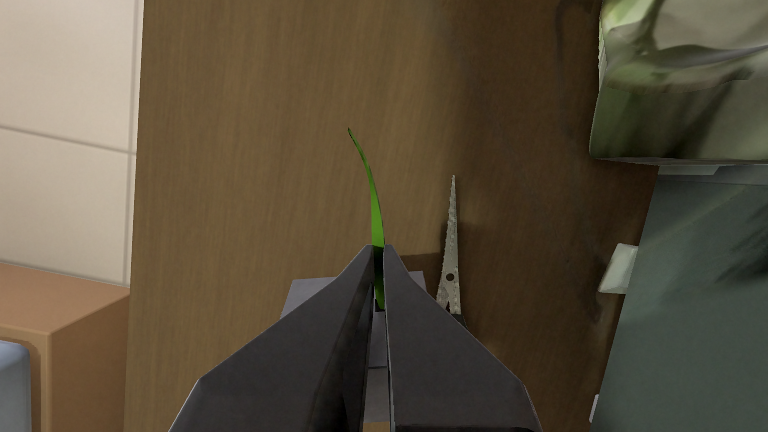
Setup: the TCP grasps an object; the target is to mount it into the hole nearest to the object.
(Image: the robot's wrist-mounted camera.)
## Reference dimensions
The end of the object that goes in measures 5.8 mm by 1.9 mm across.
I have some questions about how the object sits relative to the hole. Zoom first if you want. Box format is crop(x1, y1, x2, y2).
crop(340, 250, 440, 350)
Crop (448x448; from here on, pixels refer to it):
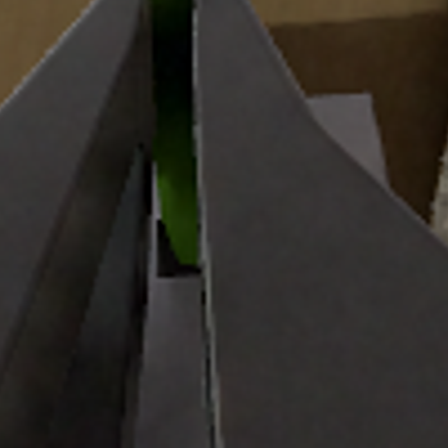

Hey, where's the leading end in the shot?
(191,256)

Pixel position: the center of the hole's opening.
(211,244)

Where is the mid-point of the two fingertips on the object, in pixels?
(176,29)

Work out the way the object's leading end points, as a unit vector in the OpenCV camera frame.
[0.06, 0.84, 0.55]

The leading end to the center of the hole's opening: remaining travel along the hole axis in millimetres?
2 mm

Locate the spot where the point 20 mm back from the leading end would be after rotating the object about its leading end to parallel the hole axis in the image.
(175,113)

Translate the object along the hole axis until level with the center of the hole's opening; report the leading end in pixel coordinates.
(192,270)

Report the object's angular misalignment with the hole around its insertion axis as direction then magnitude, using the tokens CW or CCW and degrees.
CW 9.6

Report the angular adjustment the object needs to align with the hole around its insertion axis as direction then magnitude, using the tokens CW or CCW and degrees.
CCW 9.6

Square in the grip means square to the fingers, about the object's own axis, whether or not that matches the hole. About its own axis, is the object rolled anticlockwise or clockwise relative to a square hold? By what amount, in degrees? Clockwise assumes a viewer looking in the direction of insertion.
7.0° clockwise

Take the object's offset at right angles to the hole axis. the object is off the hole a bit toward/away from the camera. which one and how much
toward, 3 mm

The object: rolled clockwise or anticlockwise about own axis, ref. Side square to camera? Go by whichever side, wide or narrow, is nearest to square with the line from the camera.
Clockwise
